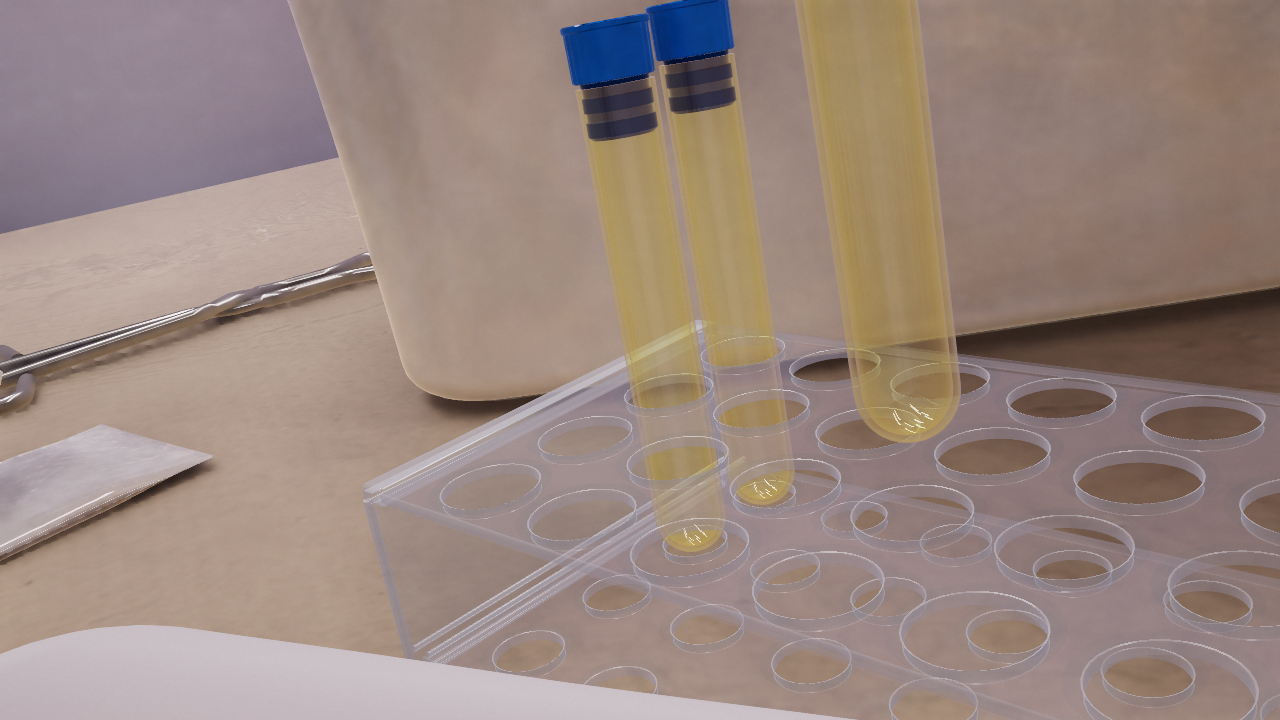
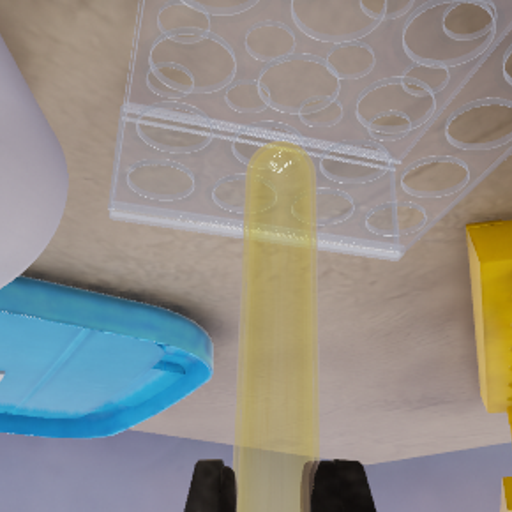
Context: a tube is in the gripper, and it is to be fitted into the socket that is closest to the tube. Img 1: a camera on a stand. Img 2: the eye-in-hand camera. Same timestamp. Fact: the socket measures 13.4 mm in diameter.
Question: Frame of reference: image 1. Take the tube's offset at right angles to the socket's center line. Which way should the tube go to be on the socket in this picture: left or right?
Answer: left

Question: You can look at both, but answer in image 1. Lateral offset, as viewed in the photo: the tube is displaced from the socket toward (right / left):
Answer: Right

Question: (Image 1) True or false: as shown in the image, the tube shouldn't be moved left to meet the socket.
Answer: False

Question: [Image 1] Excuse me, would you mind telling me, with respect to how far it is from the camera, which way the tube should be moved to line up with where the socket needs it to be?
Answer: Farther from the camera
